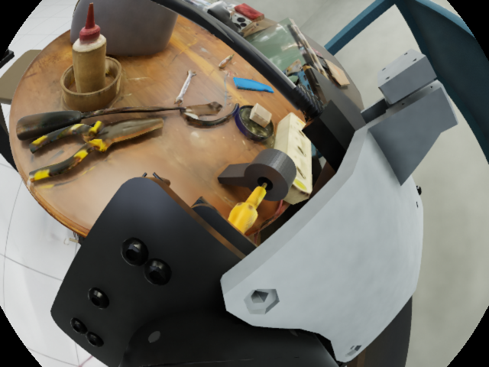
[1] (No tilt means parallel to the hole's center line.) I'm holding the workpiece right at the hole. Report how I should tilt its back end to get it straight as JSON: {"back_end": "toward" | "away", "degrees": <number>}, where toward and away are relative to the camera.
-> {"back_end": "away", "degrees": 4.2}
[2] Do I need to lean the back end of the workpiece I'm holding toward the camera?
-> No.
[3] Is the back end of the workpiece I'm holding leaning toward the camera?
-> Yes.
